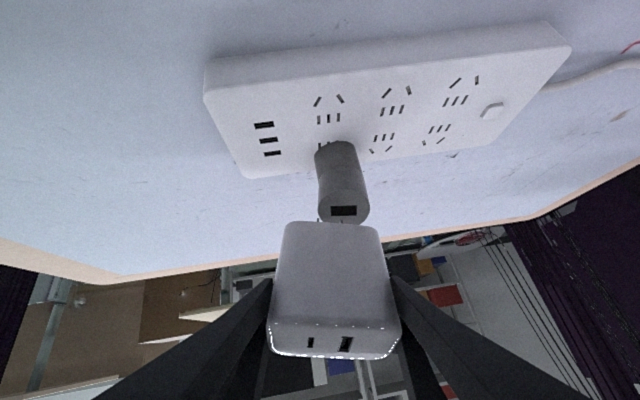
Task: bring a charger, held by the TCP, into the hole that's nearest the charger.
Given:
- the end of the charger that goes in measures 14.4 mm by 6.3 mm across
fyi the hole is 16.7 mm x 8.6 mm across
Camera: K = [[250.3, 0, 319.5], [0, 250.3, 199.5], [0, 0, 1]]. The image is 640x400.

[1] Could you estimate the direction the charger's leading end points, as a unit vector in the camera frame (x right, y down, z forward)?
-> [0.01, -0.61, 0.79]
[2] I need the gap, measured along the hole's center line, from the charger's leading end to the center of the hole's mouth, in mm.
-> 14.7 mm
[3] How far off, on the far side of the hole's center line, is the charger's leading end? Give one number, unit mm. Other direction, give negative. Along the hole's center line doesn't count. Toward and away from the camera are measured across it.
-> -5.5
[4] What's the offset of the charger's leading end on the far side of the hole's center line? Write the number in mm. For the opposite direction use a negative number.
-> -5.5
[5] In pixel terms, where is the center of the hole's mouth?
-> (343, 210)
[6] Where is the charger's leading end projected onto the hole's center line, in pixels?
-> (345, 227)
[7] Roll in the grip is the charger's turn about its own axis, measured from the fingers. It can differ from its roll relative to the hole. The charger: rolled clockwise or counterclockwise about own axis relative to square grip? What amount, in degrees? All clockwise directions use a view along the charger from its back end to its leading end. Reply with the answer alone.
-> clockwise, 8°
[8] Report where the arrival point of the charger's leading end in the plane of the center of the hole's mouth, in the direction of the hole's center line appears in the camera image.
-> (329, 204)
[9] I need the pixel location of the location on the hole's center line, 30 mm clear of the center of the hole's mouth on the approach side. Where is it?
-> (346, 247)
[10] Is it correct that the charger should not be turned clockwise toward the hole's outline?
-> Yes
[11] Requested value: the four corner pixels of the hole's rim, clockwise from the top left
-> (330, 205), (357, 205), (356, 215), (330, 216)
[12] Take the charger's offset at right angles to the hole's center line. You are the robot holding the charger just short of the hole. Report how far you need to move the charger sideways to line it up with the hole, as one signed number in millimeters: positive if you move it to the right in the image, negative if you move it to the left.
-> +8.9 mm
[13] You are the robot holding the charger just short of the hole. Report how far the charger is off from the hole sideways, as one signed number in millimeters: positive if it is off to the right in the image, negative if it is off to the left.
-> -8.9 mm
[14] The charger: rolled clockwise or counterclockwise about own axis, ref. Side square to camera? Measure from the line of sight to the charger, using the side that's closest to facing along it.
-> clockwise
